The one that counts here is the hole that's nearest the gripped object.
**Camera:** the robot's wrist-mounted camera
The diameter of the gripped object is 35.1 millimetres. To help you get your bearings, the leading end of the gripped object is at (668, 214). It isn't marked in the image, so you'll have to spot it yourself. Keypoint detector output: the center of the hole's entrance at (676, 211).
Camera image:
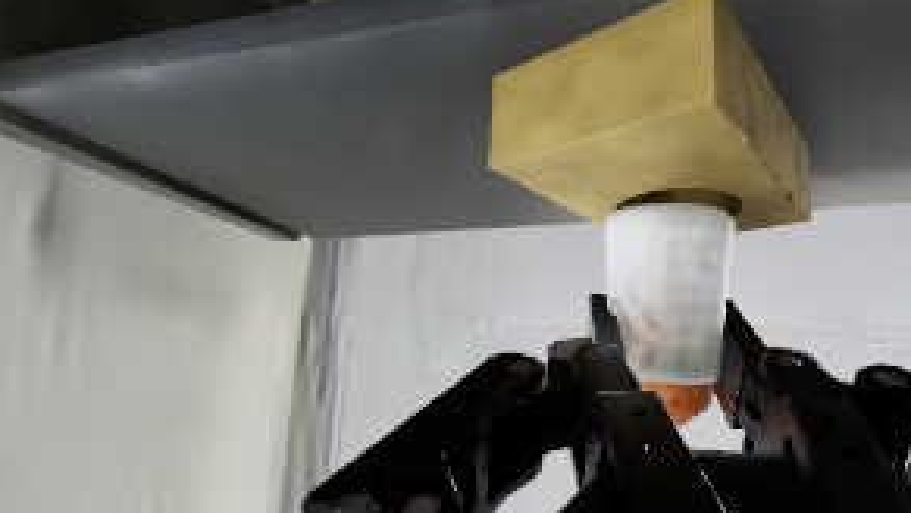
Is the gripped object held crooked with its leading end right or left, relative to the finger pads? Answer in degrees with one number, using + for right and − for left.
0
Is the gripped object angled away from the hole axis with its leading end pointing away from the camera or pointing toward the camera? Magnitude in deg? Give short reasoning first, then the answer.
If it were straight, the gripped object would be seen about 71° from end-on
It's seen about 79° from end-on
Its tail end leans 79 - 71 = 8° away from the camera, so its leading end points toward the camera
Answer: Toward, 8 degrees
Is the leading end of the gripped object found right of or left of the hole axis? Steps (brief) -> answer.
Leading end at (668, 214), hole at (676, 211)
Gap along the axis ≈ 2.8 mm
Pushed straight in, it lands at (668, 204)
Its miss has a component of 8.3 px left
Scale that way ≈ 3.57 px/mm
Offset = 8.3 / 3.57 = 2.3 mm
Answer: Left
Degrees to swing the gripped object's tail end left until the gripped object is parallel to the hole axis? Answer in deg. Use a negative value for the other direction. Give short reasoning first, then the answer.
Leading end at (668, 214)
50 mm back along its center line: (661, 390)
If it were straight, that would be at (669, 392)
The difference has a component of 8.4 px left
At about 3.71 px/mm, that's 8.4 / 3.71 = 2.3 mm
Its tail end leans asin(2.3 / 50) = 3° that way, so its leading end points right
Answer: -3
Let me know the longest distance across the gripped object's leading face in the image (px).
125 px
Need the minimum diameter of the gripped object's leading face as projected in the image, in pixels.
23 px
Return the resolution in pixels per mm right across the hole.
3.5
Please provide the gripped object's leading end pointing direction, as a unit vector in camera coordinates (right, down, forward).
[0.04, -1.00, 0.00]
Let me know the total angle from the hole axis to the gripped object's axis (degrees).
9 degrees
